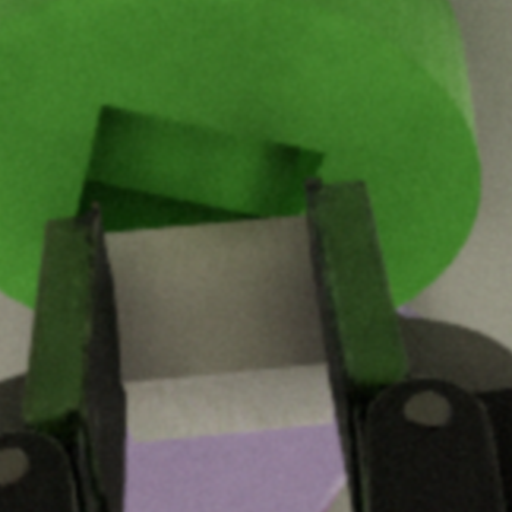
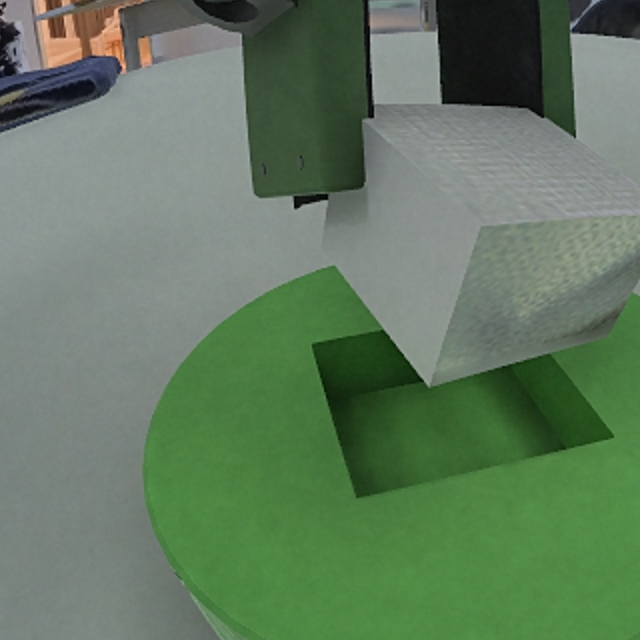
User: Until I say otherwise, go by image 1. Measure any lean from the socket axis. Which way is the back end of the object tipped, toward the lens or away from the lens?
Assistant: Away from the lens
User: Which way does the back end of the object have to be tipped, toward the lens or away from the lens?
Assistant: Toward the lens
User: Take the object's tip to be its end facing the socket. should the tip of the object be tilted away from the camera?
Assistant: yes
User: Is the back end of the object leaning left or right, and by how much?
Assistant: Right, 9°
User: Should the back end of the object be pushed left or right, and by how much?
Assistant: Left, 9°
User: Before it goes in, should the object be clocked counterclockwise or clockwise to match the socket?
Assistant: clockwise
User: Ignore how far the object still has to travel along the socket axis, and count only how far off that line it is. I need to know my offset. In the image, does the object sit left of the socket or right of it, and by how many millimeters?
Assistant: Right of it, 3.8 mm
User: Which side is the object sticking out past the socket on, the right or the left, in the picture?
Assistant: right
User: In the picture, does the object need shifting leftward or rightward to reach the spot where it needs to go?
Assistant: It needs shifting leftward.
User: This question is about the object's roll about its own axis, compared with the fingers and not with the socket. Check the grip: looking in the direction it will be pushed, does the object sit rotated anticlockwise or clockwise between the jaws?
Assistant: It sits rotated clockwise between the jaws.
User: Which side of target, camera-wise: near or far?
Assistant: Near.
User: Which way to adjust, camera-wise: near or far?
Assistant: Far.
